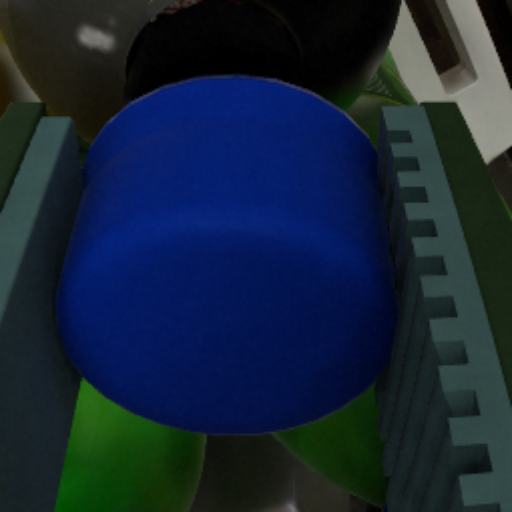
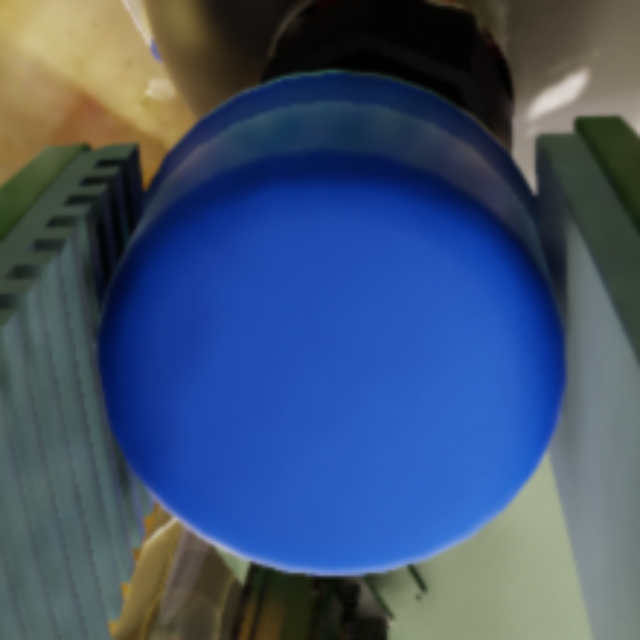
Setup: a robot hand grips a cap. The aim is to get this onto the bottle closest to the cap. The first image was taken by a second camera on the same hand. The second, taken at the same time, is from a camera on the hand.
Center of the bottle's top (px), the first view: (221, 127)
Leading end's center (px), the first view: (233, 208)
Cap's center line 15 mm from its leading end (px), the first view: (227, 319)
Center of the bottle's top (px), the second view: (369, 168)
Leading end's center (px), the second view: (339, 277)
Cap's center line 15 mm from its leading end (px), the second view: (331, 367)
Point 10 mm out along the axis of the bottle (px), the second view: (354, 220)
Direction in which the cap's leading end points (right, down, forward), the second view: [-0.02, -0.33, 0.94]
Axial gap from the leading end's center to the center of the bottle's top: 19.1 mm
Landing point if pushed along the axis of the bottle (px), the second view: (369, 168)
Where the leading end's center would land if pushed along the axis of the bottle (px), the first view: (221, 127)
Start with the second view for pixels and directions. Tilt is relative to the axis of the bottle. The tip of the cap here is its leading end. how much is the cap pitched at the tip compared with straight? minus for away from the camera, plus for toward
-9.9°
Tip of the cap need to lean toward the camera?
Yes
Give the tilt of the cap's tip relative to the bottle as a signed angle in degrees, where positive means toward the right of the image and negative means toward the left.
-3.8°
